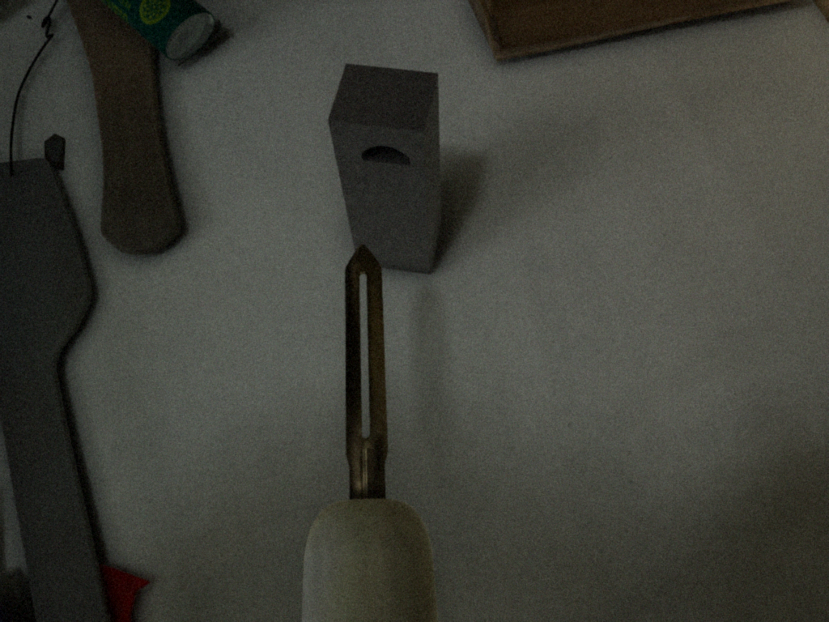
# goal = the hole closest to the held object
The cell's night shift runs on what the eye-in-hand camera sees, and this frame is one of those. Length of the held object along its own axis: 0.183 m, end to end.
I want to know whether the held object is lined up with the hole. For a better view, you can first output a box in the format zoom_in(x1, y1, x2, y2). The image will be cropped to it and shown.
zoom_in(180, 120, 460, 400)
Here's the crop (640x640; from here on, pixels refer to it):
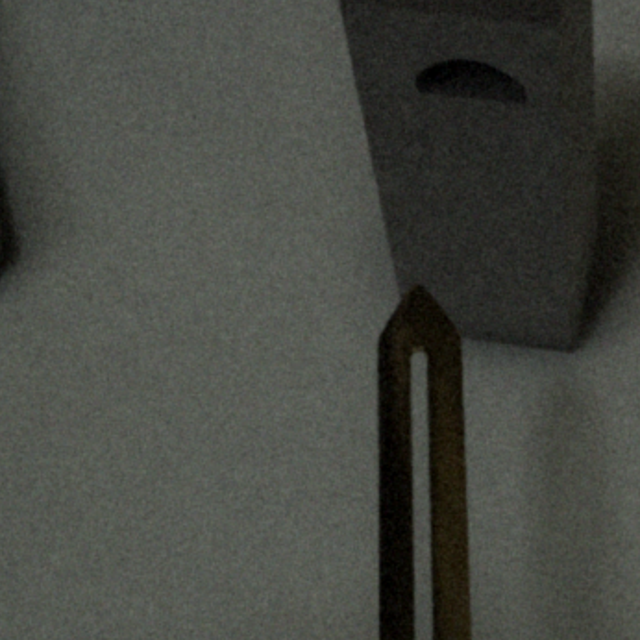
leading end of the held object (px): (417,285)
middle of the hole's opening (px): (469,79)
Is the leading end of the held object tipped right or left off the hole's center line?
left
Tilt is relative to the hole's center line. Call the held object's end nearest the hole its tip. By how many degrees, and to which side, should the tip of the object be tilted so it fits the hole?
13.2° to the right
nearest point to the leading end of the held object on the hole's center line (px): (415,283)
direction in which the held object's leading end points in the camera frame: [-0.05, -0.89, 0.46]
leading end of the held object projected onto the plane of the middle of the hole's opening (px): (471,80)
